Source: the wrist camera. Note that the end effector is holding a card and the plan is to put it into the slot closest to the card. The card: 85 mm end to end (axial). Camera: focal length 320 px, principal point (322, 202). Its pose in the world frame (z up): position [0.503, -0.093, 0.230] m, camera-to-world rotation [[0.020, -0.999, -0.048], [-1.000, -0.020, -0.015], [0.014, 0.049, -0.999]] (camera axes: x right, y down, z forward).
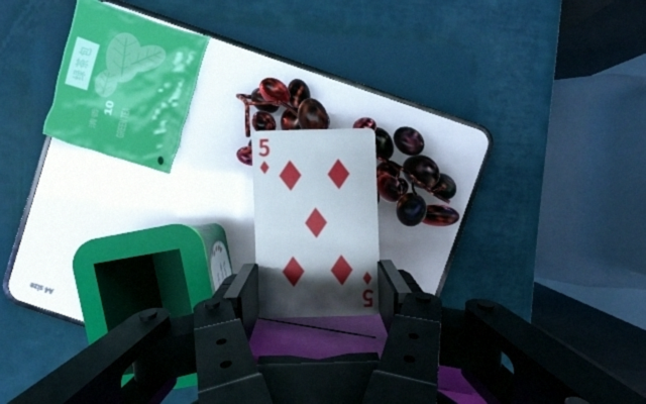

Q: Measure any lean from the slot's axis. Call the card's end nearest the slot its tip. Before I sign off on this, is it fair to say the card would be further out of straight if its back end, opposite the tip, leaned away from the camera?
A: Yes

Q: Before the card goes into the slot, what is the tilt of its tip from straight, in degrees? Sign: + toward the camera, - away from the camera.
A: +2°

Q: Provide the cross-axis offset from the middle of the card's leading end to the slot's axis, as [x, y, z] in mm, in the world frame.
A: [0.0, -0.3, -6.8]

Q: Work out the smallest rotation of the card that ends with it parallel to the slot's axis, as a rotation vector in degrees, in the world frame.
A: [0, -3, -11]

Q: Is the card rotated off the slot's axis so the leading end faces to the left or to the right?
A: right

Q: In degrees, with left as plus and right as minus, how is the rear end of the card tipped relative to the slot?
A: +12°

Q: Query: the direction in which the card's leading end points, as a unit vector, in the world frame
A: [-1.00, -0.05, 0.05]

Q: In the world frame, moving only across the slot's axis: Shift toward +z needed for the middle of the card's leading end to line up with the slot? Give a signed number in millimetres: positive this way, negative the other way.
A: -7

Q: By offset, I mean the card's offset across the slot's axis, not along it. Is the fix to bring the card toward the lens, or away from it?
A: Away from the lens, 7 mm.

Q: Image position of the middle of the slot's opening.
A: (317, 327)

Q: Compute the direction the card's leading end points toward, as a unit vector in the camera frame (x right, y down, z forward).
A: [0.03, 1.00, 0.00]

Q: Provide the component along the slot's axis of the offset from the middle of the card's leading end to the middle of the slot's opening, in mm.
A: 8

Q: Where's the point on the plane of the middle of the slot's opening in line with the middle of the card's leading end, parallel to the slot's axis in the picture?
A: (316, 334)
